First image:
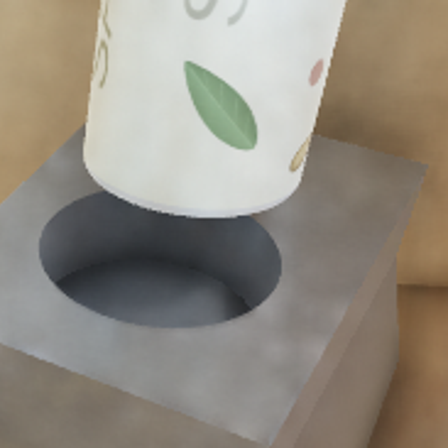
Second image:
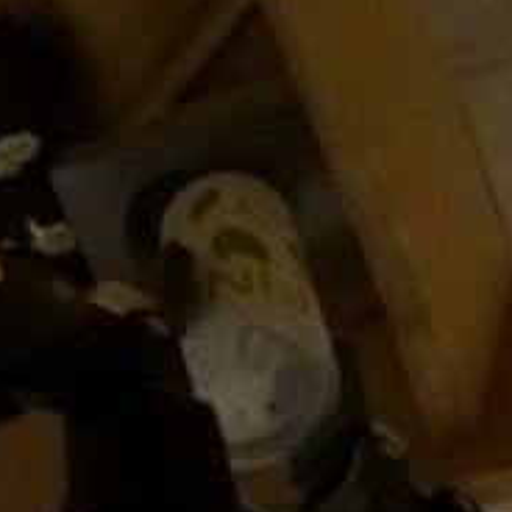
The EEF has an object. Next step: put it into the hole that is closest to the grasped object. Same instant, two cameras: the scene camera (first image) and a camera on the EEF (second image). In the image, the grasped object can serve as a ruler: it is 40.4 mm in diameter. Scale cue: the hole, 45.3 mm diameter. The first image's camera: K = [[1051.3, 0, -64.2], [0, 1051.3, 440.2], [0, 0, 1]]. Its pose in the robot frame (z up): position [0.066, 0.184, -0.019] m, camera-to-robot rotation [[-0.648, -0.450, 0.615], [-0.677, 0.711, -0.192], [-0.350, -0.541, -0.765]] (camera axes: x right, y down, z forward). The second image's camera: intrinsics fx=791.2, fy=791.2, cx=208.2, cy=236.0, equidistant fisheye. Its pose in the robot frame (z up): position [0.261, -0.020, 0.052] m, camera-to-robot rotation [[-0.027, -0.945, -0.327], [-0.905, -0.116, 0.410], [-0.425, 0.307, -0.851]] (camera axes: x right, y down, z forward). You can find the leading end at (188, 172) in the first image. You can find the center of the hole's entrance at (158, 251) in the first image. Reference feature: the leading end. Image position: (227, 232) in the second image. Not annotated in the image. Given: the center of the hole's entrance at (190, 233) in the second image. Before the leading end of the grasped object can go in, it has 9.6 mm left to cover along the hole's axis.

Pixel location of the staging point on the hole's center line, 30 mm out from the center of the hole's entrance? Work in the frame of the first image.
(182, 104)

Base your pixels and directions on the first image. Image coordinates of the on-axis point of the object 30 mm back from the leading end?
(218, 9)

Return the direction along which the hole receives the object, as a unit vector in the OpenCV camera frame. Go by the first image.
[0.02, 0.70, 0.72]

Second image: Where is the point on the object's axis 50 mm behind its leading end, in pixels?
(235, 305)

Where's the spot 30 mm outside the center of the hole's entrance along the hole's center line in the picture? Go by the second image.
(180, 277)

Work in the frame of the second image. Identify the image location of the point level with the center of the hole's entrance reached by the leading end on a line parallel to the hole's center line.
(228, 219)

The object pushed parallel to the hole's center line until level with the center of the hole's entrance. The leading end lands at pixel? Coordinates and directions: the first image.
(181, 215)

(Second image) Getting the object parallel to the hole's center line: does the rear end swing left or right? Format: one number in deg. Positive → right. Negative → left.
-5

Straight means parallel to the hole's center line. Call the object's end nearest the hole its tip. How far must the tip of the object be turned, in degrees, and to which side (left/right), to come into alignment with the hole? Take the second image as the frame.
5 degrees, right

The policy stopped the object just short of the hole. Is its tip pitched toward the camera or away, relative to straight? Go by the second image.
Its tip is pitched away from the camera.

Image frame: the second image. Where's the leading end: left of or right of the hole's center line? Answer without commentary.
Right

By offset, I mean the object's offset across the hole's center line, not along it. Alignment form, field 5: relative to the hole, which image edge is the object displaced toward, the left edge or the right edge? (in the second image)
Right edge

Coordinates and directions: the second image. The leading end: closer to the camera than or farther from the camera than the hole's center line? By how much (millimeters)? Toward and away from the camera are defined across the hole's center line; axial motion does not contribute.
Closer, 7 mm

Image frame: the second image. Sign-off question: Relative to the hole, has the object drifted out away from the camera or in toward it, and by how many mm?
In toward the camera, 7 mm

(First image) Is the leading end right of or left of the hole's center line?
Right

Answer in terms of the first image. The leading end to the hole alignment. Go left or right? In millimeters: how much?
Left, 3 mm
